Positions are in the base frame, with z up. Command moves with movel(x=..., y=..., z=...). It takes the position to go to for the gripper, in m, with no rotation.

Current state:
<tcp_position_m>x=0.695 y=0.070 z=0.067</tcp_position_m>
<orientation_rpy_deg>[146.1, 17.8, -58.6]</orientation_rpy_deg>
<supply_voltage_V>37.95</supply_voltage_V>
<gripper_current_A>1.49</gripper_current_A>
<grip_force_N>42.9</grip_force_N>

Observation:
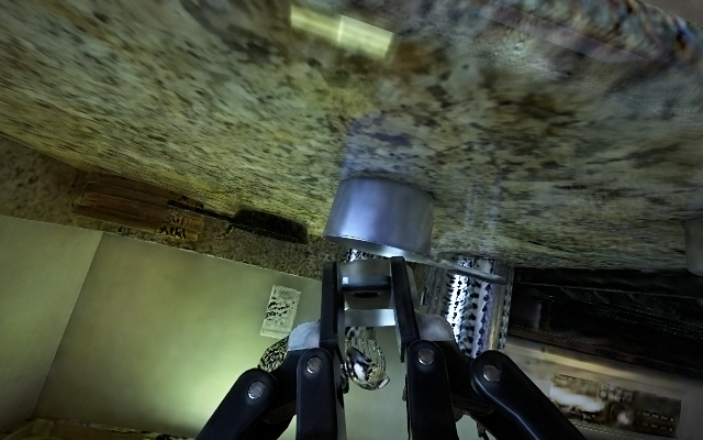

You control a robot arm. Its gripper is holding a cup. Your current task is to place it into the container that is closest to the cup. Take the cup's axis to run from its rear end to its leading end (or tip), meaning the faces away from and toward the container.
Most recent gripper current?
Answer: 1.49 A
